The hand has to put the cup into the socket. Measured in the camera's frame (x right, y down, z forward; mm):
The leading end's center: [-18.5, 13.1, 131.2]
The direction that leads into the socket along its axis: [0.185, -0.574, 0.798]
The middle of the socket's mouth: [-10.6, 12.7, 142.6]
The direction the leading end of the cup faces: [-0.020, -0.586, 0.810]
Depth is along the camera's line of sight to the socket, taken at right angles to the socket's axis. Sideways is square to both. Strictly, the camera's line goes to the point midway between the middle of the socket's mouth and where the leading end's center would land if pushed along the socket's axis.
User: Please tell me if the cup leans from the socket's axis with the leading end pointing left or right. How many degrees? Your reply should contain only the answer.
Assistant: 11 deg left
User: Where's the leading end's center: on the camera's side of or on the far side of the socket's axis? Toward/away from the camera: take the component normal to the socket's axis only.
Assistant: Camera's side
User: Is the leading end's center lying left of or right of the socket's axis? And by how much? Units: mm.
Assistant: 7.8 mm left
